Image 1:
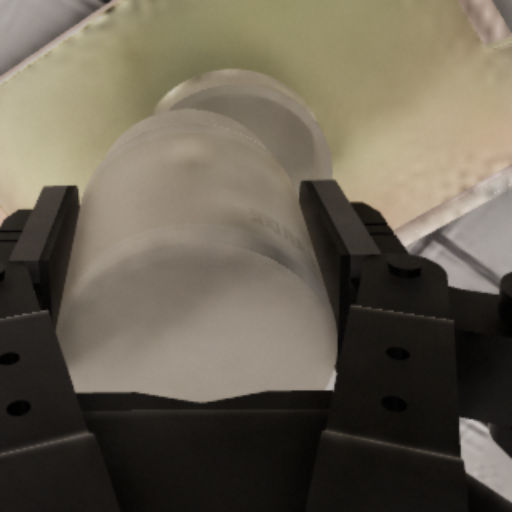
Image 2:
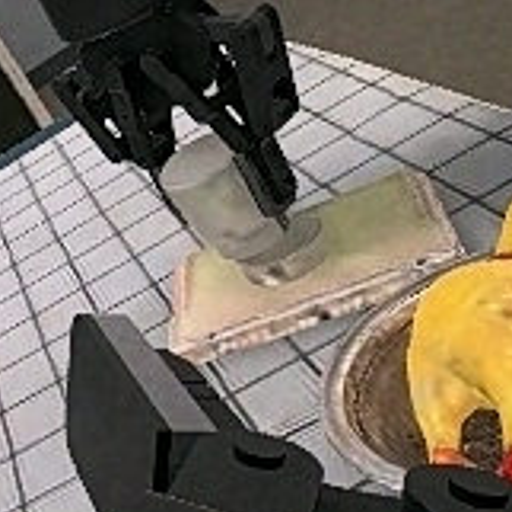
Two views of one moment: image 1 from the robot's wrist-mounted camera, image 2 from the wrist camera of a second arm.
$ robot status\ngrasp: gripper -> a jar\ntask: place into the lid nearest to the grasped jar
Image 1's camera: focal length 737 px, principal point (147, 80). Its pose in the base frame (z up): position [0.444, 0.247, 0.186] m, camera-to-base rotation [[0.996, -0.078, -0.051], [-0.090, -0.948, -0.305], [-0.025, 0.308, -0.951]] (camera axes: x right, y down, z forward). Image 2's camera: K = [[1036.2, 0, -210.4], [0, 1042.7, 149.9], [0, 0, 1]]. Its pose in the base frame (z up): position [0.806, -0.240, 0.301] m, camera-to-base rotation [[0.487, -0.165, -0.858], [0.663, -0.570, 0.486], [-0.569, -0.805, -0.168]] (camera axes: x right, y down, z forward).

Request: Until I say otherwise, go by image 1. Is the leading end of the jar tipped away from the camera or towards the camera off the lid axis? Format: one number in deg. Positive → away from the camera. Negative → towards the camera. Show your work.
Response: Leading end at (187, 190)
50 mm back along its center line: (195, 343)
If it were straight, that would be at (195, 324)
The difference has a component of 19.7 px away from the camera
At about 5.01 px/mm, that's 19.7 / 5.01 = 3.9 mm
Its tail end leans asin(3.9 / 50) = 4° that way, so its leading end points towards the camera
So: -4
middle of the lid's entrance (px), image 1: (234, 177)
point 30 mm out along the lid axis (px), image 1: (247, 242)
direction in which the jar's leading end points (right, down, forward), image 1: [0.02, -0.38, 0.92]
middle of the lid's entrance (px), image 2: (276, 239)
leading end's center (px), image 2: (252, 233)
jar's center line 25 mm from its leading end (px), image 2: (227, 198)
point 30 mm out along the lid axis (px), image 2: (248, 194)
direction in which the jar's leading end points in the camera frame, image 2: [0.62, 0.76, 0.20]
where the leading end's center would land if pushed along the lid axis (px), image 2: (258, 241)
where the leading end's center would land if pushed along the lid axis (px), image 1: (186, 180)
